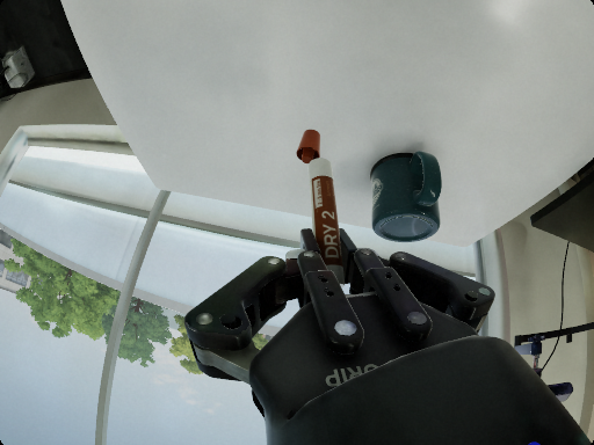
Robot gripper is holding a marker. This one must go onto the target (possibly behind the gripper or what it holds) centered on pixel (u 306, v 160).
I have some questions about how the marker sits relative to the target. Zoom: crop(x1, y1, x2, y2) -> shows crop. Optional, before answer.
crop(250, 110, 370, 230)
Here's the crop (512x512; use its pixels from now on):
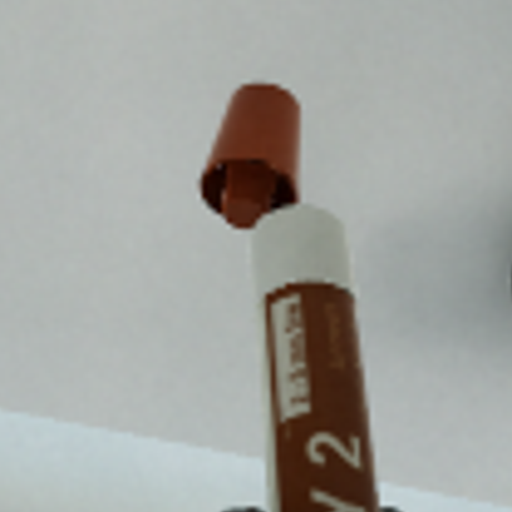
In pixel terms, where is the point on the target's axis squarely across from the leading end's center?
(238, 242)
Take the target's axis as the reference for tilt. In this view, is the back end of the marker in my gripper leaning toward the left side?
No
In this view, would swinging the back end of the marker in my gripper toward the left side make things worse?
No
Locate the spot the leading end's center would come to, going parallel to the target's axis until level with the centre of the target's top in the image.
(302, 209)
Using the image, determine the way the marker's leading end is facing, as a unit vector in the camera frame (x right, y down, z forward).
[-0.03, -0.88, 0.47]
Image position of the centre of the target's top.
(243, 215)
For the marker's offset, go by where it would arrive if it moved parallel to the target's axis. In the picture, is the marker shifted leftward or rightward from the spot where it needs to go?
It's shifted rightward.
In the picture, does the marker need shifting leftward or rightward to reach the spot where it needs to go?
It needs shifting leftward.
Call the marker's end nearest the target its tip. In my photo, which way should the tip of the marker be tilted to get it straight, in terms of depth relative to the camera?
Toward the camera
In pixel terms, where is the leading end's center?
(297, 237)
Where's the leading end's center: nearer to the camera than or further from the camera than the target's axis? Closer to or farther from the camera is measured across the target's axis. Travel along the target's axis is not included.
Nearer
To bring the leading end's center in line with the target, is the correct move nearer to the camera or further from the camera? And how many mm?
Further, 4.6 mm
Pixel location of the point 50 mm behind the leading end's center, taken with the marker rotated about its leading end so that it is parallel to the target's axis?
(257, 492)
